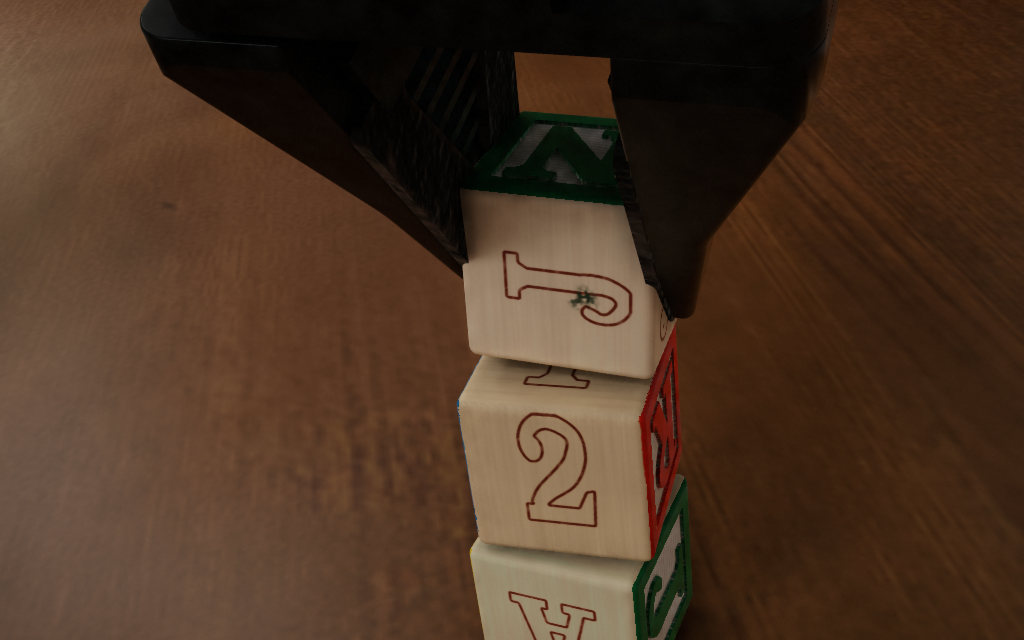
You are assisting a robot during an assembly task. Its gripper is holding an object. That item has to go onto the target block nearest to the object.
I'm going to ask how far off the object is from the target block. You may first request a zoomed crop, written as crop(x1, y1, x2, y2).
crop(350, 50, 790, 490)
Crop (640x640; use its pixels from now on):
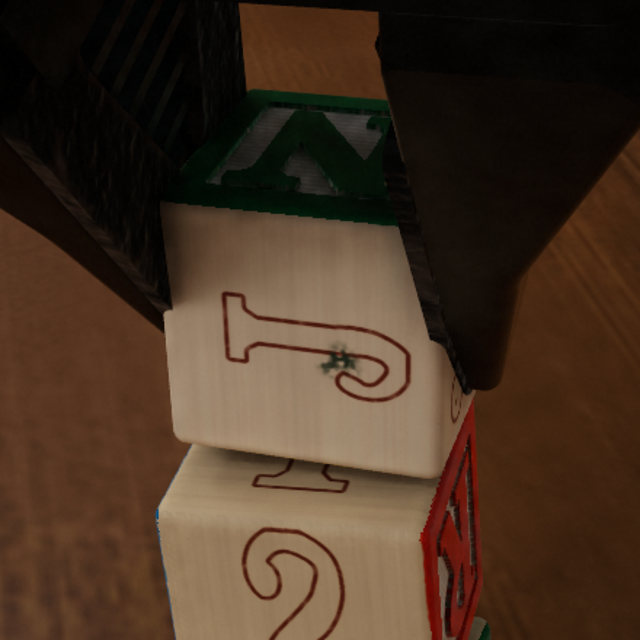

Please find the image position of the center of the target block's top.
(318, 442)

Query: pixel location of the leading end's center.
(341, 393)

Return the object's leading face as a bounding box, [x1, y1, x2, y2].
[170, 313, 499, 487]

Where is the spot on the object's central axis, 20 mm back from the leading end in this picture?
(337, 236)

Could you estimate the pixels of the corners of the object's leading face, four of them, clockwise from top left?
(256, 313), (499, 343), (440, 487), (170, 446)

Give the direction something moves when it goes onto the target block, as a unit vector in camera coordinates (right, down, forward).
[0.11, 0.85, 0.52]

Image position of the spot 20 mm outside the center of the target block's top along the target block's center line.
(301, 285)

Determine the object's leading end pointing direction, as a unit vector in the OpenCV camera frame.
[0.05, 0.85, 0.53]

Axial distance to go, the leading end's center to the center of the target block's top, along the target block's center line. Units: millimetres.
2.7 mm

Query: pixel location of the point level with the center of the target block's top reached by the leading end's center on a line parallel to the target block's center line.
(342, 413)

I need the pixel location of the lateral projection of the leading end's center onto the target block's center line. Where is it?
(316, 422)

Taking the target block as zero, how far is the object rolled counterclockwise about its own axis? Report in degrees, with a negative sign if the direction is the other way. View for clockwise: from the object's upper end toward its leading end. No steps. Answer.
-3

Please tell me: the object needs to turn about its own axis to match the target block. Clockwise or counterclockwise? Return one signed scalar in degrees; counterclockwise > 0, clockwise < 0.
3

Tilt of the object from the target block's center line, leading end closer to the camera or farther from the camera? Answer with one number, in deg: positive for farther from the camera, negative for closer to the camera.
1

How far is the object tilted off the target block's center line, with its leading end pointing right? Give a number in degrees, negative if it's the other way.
-3

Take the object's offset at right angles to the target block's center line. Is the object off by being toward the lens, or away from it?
Away from the lens, 5.7 mm.

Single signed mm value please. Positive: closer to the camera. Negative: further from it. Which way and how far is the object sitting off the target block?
-5.7

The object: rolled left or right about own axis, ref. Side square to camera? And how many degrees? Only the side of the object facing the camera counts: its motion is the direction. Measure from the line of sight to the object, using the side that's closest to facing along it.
17° left

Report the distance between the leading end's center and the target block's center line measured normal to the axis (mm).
6.5
